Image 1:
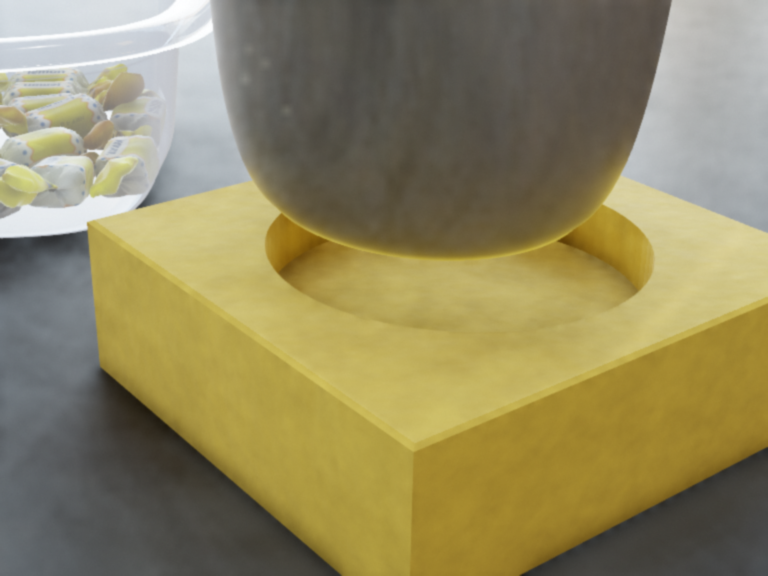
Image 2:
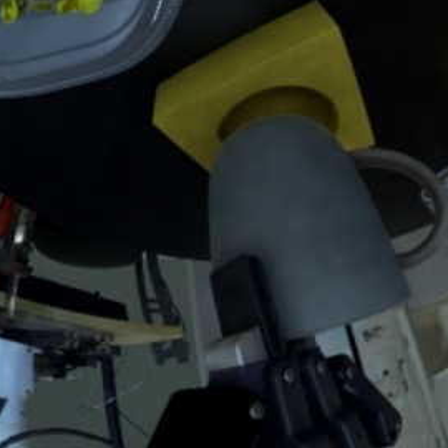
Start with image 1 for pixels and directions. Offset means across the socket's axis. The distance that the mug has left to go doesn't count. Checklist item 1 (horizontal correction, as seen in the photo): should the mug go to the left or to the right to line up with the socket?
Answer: Right

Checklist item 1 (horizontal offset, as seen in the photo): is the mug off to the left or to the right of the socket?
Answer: Left

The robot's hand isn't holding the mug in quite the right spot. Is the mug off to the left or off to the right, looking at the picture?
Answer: It's off to the left.

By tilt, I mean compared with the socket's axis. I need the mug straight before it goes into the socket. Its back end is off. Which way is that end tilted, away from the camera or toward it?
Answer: Toward the camera.

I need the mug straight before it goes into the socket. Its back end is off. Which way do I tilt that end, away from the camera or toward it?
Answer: Away from the camera.

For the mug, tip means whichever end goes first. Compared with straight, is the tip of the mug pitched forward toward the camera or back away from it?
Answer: The tip is pitched back away from the camera.

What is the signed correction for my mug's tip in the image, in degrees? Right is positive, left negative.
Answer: 2°

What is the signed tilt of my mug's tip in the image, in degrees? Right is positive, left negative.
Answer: -2°

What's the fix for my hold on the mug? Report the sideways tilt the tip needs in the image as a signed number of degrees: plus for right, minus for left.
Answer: 2°

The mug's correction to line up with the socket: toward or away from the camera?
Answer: Away
